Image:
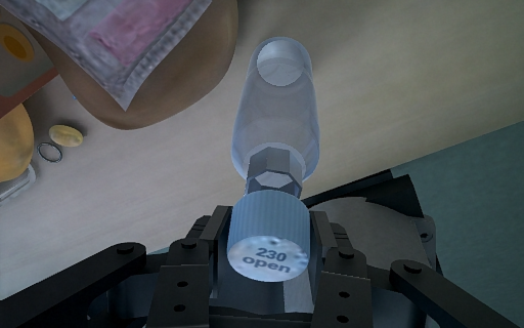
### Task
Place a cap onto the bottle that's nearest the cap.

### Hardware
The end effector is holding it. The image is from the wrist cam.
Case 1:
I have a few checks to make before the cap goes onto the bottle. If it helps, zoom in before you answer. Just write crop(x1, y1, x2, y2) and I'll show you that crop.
crop(200, 130, 350, 280)
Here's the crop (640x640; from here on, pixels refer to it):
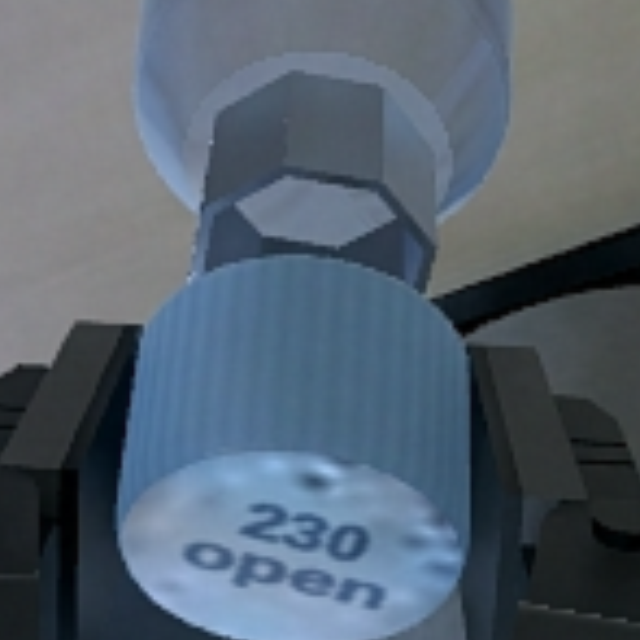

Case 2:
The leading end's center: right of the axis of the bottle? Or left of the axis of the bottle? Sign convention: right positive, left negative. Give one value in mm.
0

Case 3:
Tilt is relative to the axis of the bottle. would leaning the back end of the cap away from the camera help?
no

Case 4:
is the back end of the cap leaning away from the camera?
yes

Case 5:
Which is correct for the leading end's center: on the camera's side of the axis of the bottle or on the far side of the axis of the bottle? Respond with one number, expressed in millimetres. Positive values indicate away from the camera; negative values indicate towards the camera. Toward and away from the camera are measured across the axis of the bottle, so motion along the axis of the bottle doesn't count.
-2

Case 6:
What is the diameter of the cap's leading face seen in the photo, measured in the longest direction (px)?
333

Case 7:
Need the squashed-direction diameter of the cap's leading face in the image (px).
218

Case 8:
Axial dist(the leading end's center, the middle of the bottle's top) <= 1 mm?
No

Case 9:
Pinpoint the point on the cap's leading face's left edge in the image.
(137, 356)

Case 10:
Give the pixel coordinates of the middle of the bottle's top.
(311, 266)

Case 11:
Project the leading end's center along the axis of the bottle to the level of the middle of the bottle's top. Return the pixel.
(310, 253)

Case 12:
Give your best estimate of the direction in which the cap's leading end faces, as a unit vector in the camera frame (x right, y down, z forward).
[0.07, -0.66, 0.75]

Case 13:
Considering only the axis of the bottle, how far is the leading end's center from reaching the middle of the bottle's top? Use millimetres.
18 mm

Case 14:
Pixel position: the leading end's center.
(302, 368)

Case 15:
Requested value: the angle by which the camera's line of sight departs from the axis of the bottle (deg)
41
